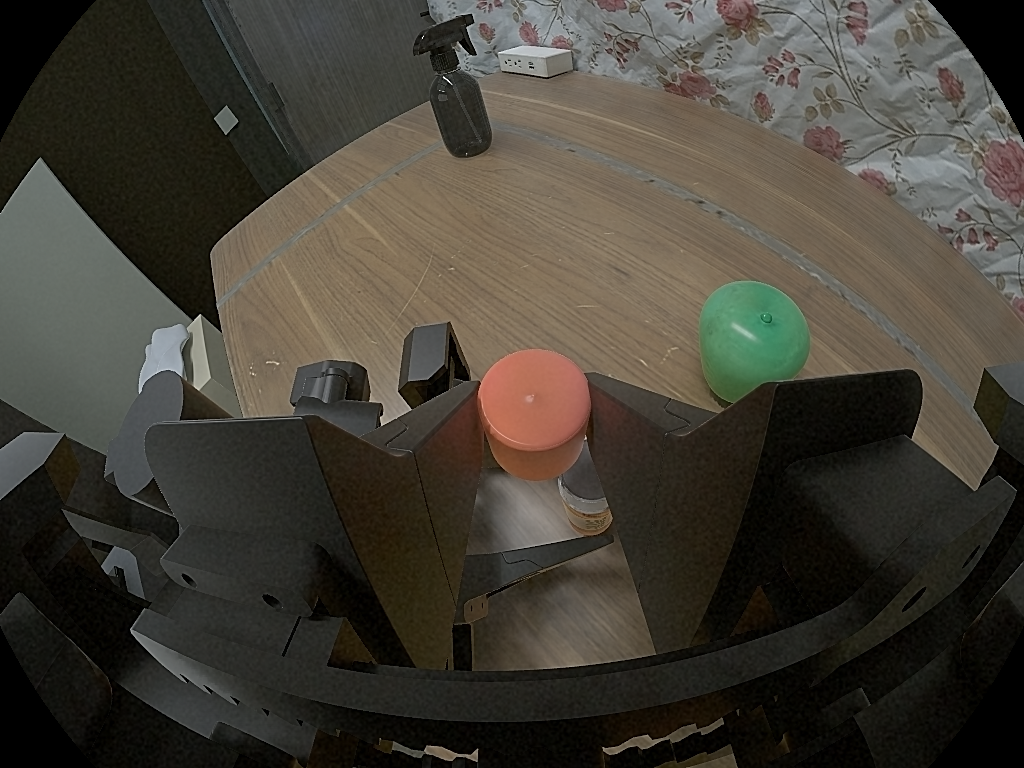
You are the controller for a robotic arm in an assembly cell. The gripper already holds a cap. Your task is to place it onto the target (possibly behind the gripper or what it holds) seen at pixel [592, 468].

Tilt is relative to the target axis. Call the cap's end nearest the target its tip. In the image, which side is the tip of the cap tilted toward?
Left

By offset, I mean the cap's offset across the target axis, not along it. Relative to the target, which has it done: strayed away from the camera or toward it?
away

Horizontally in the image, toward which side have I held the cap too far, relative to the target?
The left.

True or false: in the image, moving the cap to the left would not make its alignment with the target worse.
False
